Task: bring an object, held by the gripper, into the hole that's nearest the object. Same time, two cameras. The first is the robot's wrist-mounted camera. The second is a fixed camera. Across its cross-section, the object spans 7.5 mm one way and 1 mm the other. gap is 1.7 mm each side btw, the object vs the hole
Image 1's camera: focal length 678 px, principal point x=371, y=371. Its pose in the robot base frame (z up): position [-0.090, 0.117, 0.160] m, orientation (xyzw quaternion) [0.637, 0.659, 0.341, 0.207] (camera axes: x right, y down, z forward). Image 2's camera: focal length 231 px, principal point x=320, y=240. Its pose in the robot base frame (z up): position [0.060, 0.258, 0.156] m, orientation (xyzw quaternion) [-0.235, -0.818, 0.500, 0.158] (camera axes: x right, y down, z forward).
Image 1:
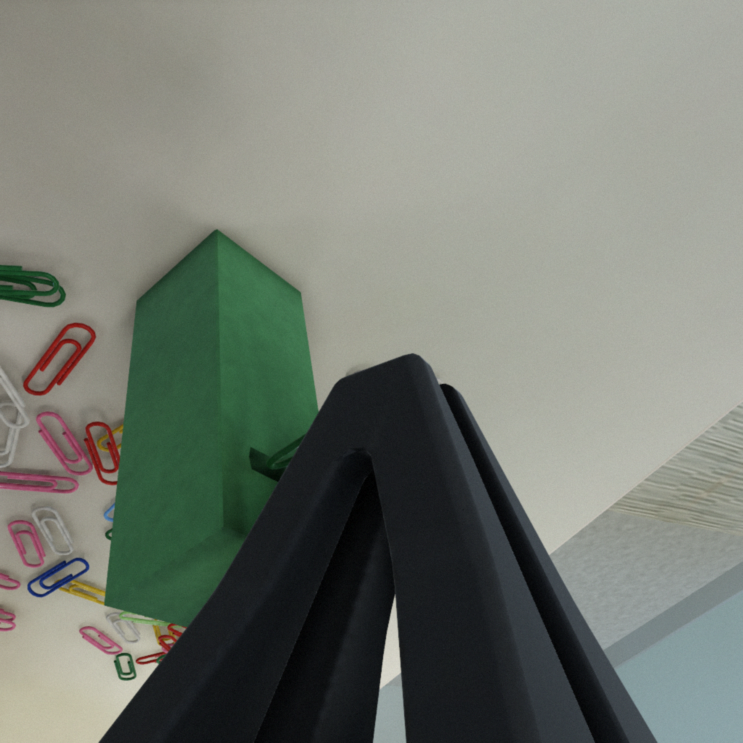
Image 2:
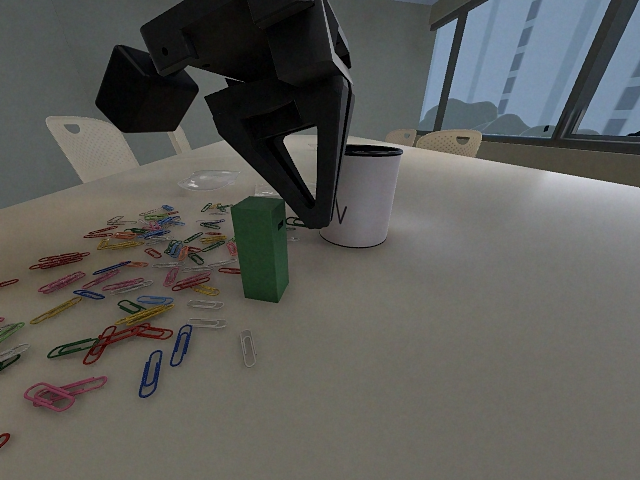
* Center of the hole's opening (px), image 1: x=273, y=469
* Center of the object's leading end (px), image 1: x=271, y=467
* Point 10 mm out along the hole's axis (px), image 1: x=318, y=439
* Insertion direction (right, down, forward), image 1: [-0.76, 0.53, 0.38]
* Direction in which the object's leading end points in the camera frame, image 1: [-0.78, 0.52, 0.34]
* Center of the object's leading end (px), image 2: x=285, y=220
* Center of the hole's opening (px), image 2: x=280, y=225
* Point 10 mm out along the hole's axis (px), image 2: x=294, y=226
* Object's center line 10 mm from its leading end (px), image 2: x=299, y=222
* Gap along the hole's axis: 2.5 mm
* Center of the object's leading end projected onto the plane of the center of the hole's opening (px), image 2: x=282, y=219
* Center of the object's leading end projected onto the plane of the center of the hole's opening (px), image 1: x=260, y=474
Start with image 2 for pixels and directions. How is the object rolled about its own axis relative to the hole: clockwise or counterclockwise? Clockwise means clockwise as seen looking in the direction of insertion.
Counterclockwise
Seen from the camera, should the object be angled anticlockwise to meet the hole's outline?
No
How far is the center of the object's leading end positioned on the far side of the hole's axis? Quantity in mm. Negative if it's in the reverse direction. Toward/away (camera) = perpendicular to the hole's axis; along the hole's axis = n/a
+1.9
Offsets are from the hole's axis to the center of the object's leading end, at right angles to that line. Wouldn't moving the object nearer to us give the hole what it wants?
Yes
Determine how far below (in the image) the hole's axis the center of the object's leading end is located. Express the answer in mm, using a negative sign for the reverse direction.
-3.6
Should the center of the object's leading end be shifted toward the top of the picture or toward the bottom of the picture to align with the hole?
Down
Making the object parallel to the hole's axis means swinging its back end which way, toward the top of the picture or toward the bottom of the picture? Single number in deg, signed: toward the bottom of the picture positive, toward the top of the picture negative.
-1.7
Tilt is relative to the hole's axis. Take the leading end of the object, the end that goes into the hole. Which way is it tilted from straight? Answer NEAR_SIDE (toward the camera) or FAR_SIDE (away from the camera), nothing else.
FAR_SIDE
